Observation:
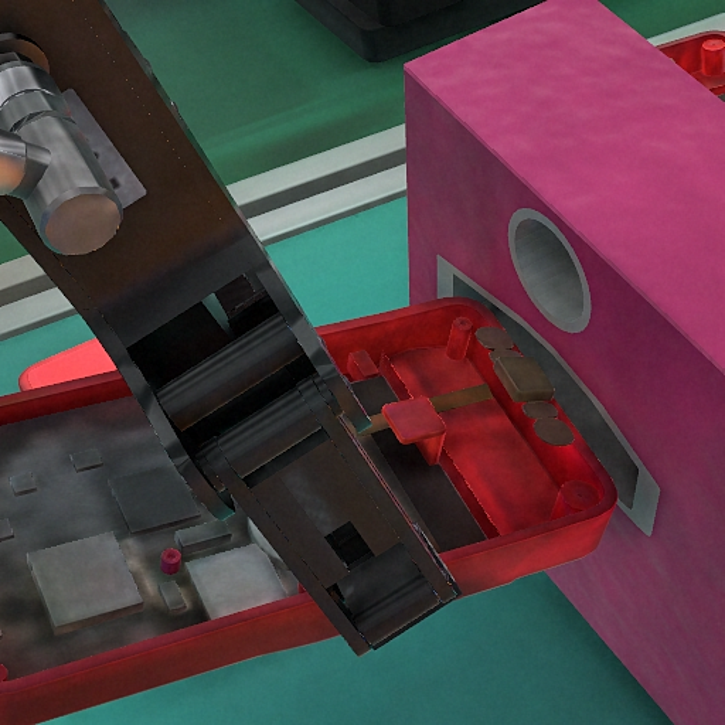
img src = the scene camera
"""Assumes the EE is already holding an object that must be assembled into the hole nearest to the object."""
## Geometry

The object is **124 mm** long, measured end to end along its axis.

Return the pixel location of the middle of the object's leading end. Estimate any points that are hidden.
(545, 406)

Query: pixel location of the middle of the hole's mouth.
(539, 378)

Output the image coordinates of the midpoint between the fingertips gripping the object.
(324, 460)

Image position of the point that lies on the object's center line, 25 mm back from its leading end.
(435, 434)

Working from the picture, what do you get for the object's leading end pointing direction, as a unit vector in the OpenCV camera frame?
[0.90, -0.21, 0.39]

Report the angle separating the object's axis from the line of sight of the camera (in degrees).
61

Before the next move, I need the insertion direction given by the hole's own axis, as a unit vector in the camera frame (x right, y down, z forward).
[0.84, -0.43, 0.32]

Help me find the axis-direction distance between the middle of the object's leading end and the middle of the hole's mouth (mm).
6.3

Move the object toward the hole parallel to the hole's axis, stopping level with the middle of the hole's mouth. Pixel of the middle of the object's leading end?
(570, 392)

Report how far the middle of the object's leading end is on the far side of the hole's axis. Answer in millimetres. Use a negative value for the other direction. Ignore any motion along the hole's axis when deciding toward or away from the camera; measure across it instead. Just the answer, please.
-9.6

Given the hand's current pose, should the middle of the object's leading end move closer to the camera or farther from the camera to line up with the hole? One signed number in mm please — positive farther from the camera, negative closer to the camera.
9.6

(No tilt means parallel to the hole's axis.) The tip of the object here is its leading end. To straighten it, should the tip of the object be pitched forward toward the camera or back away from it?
The tip should be pitched forward toward the camera.

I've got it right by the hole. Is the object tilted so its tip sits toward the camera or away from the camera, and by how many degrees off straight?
Tip away from the camera, 6°

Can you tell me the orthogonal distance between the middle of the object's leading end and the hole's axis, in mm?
11.1
